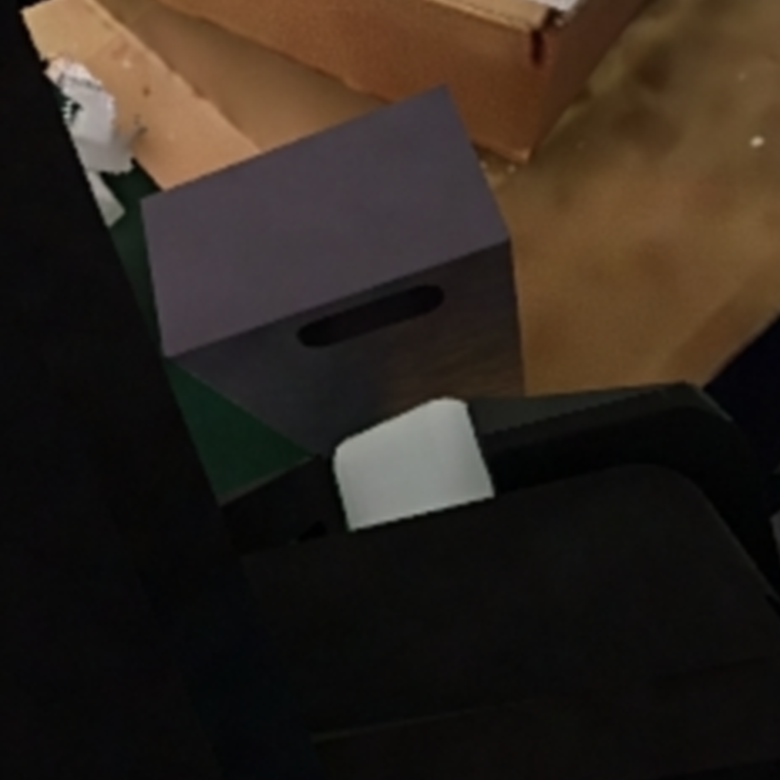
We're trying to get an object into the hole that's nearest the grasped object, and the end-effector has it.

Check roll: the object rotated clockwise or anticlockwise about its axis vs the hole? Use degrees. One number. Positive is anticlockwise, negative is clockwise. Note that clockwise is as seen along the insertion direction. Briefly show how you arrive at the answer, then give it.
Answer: Across its leading end, its midline runs from [345, 443] to [455, 394]
Matched to the hole, that would run from [333, 440] to [464, 399]
So it's rolled about 25° anticlockwise
Final answer: 25
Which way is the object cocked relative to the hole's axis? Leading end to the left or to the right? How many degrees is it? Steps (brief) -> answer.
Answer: Leading end at [398, 420]
10 mm back along its center line: [413, 471]
If it were straight, that would be at [413, 470]
The difference has a component of 0.2 px to the right
At about 5.34 px/mm, that's 0.2 / 5.34 = 0.0 mm
Its rear end leans asin(0.0 / 10) = 0° that way
Final answer: 0°
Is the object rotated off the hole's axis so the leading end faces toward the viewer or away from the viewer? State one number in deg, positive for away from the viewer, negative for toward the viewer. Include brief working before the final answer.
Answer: If it were straight, the object would be seen about 75° from end-on
It's seen about 76° from end-on
Its rear end leans 76 - 75 = 1° away from the viewer, so its leading end points toward the viewer
Final answer: -1
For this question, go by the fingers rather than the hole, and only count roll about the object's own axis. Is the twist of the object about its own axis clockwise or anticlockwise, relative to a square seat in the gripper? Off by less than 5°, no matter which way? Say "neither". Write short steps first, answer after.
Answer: Across its leading end, its midline runs from [345, 443] to [455, 394]
Square in the fingers, that would run from [333, 440] to [464, 398]
So it's rolled about 23° anticlockwise
Final answer: anticlockwise
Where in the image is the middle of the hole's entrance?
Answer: [370, 317]
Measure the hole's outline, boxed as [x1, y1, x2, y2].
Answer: [296, 284, 444, 347]
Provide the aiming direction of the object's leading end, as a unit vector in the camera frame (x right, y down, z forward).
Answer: [-0.24, -0.86, 0.45]
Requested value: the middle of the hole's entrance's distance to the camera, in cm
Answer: 15.6 cm
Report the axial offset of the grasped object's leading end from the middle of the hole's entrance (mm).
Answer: 21.4 mm
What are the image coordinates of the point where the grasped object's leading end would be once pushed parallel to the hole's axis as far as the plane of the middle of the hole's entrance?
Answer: [368, 321]
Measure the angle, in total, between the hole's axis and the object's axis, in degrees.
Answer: 1°
